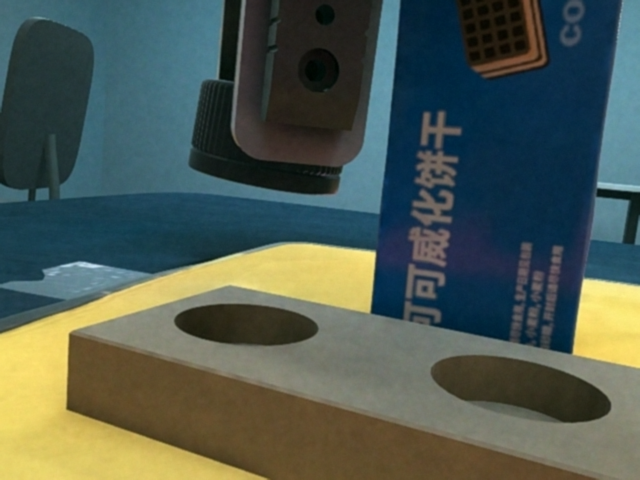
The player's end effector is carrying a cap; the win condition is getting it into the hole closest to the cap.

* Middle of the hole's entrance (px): [247, 322]
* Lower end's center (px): [263, 179]
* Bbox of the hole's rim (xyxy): [174, 303, 318, 345]
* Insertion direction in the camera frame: [-0.09, 0.99, 0.14]
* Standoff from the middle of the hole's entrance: 33.1 mm
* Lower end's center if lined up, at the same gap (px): [258, 176]
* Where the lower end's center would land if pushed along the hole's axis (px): [251, 338]

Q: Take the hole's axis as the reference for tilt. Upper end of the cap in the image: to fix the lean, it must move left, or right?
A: left

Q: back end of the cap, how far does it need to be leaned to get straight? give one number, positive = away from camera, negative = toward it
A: +3.2°

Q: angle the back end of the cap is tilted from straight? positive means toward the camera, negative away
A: +3.2°

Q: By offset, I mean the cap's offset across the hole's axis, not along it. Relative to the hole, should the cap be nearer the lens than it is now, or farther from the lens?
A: Farther

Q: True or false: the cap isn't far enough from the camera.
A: True
